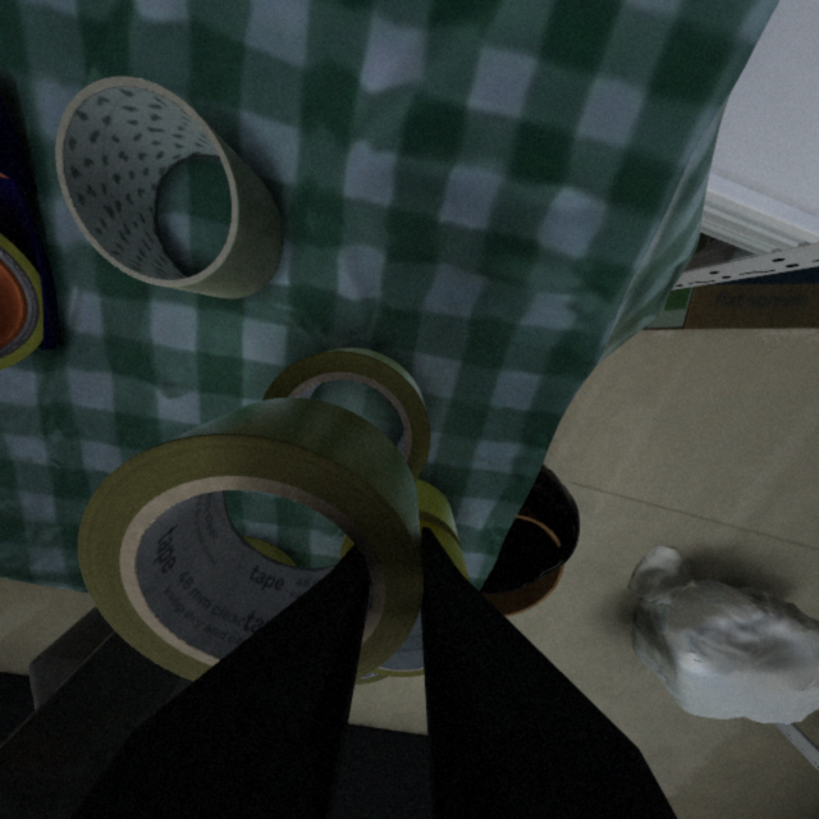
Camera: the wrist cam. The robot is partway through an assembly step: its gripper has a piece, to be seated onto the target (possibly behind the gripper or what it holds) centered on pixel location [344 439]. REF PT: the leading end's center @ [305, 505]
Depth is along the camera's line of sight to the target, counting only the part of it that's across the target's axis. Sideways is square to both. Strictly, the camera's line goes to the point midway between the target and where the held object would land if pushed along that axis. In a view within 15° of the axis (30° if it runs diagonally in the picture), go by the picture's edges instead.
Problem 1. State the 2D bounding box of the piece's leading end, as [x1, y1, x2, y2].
[190, 397, 416, 590]

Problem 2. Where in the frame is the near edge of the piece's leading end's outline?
[360, 414]

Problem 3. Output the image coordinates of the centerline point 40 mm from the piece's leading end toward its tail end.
[262, 580]

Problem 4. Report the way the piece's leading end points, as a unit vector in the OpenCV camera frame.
[-0.01, -0.28, 0.96]

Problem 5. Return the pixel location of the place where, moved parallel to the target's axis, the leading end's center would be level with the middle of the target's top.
[331, 461]

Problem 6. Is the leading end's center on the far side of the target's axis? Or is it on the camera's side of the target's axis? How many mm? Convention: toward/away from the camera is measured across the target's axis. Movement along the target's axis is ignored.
far side, 18.7 mm

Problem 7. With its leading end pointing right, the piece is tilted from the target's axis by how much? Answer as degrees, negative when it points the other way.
0
